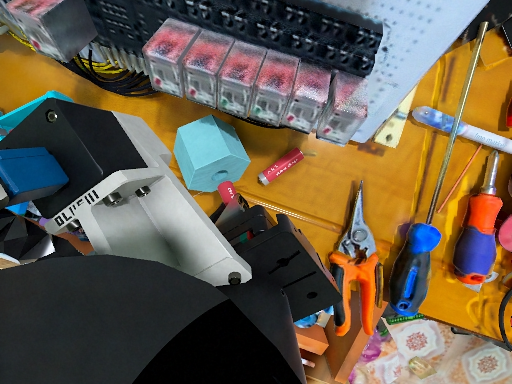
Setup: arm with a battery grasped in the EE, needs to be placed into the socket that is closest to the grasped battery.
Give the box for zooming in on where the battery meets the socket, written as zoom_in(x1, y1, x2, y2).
zoom_in(170, 120, 270, 220)
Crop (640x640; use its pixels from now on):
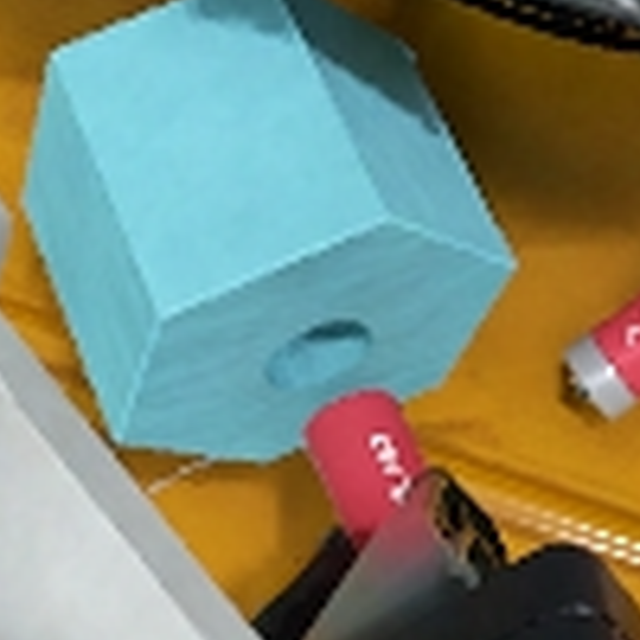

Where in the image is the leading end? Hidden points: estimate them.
(346, 411)

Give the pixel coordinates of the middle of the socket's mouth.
(319, 355)

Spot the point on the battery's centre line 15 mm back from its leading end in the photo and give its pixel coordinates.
(388, 501)

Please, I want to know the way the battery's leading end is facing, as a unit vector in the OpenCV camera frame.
[-0.43, -0.85, 0.31]

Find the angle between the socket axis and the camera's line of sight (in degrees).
63.0 degrees

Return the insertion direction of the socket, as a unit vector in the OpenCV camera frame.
[-0.42, -0.84, 0.33]

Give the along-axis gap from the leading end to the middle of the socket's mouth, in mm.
5.3 mm

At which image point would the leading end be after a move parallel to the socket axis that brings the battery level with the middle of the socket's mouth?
(332, 381)

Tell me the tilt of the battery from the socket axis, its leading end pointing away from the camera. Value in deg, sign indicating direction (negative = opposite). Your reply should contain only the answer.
-1.5

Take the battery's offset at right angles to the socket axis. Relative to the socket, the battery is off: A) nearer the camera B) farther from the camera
B

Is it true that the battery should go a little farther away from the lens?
No

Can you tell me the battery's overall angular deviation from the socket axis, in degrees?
1.7 degrees
